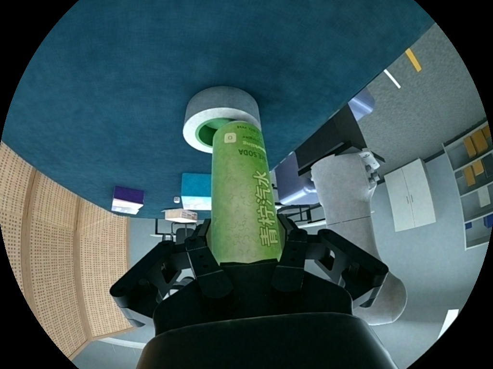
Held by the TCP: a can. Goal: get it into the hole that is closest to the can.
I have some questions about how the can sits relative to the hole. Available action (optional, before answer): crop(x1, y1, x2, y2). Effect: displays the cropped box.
crop(120, 70, 370, 320)
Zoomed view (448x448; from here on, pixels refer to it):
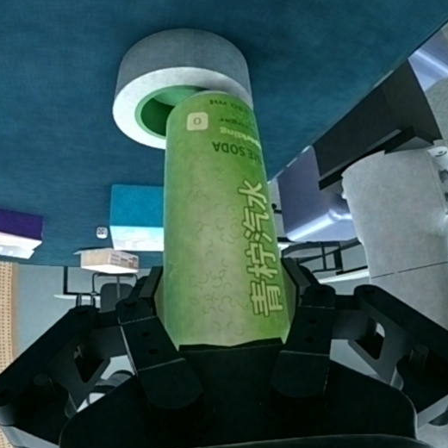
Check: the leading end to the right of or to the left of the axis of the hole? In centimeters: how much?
1.83 cm right
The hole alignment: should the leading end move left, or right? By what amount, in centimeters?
1.83 cm left
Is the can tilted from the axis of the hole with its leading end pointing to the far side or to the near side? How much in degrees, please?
10 degrees to the far side
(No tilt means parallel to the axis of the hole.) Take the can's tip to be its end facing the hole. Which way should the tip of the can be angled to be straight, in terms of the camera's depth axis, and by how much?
Toward the camera, 10°
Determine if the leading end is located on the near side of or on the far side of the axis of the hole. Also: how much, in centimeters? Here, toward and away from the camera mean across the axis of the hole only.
0.72 cm to the near side
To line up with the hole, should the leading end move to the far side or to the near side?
far side
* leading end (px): (210, 118)
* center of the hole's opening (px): (183, 116)
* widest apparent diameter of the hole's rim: 85 px
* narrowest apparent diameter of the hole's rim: 49 px
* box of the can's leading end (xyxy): [172, 89, 249, 143]
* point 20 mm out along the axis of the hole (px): (183, 141)
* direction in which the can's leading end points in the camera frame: [-0.08, -0.88, 0.48]
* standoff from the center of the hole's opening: 0.72 cm
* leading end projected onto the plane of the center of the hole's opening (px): (210, 109)
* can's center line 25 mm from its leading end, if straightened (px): (212, 151)
